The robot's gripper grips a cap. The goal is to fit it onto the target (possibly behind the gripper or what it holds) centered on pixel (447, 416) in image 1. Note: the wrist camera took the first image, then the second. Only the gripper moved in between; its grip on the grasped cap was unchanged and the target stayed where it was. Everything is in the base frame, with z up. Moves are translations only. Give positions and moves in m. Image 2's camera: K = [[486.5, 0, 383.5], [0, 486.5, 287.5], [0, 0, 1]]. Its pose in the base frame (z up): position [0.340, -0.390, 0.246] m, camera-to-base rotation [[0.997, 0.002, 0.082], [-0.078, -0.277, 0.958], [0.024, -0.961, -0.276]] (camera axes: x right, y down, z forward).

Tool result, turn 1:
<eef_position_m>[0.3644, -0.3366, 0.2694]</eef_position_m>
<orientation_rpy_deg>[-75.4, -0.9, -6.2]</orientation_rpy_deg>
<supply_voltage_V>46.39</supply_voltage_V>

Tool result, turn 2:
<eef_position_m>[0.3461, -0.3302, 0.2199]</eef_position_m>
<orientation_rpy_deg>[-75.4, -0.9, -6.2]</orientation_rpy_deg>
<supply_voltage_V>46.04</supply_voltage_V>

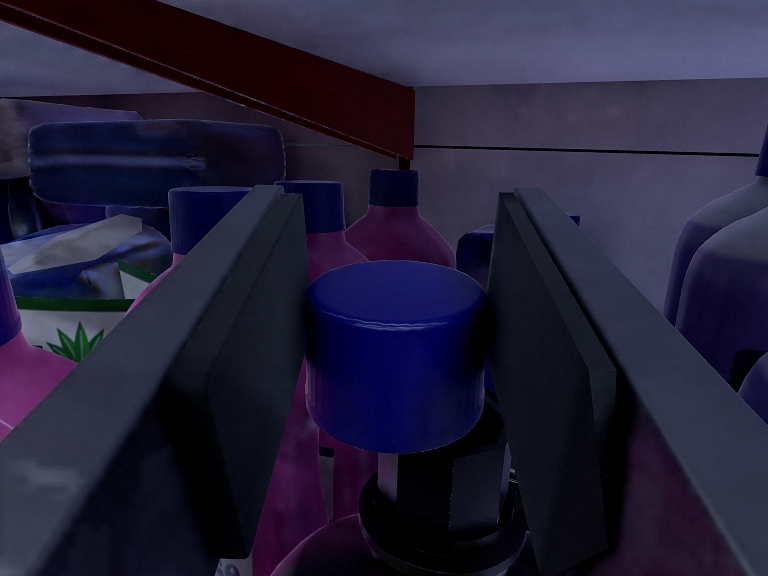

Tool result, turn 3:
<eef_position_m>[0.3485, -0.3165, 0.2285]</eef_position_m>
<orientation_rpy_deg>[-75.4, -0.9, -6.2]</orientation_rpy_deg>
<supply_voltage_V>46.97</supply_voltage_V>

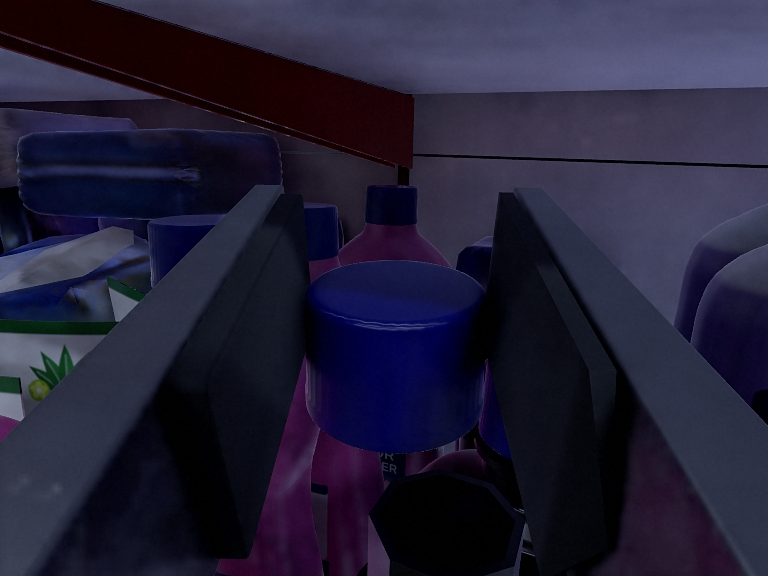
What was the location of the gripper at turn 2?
[0.3461, -0.3302, 0.2199]

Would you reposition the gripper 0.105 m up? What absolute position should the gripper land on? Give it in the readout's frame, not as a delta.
[0.3485, -0.3165, 0.3335]

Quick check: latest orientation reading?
[-75.4, -0.9, -6.2]
